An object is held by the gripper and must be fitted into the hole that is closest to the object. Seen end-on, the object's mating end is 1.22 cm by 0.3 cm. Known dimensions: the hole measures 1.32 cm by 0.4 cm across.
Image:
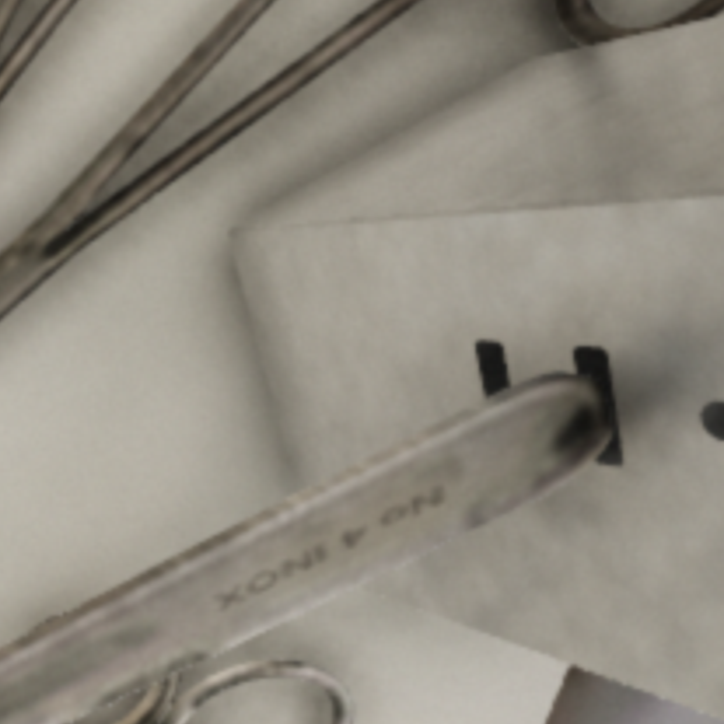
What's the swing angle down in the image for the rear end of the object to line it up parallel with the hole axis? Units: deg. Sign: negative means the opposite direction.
0
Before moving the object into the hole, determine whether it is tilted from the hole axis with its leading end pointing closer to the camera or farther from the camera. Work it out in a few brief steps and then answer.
If it were straight, the object would be seen about 57° from end-on
It's seen about 61° from end-on
Its rear end leans 61 - 57 = 4° farther from the camera, so its leading end points closer to the camera
Final answer: closer
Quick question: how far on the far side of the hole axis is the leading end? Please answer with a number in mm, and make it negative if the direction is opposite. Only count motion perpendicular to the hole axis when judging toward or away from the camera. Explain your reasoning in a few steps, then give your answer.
Leading end at (601, 404), hole at (598, 407)
Gap along the axis ≈ 1.2 mm
Pushed straight in, it lands at (613, 398)
Its miss has a component of 17.7 px closer to the camera
Scale that way ≈ 7.86 px/mm
Offset = 17.7 / 7.86 = 2.3 mm
Final answer: -2.3
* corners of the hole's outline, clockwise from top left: (571, 345), (606, 347), (624, 468), (590, 462)
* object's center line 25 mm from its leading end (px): (337, 535)
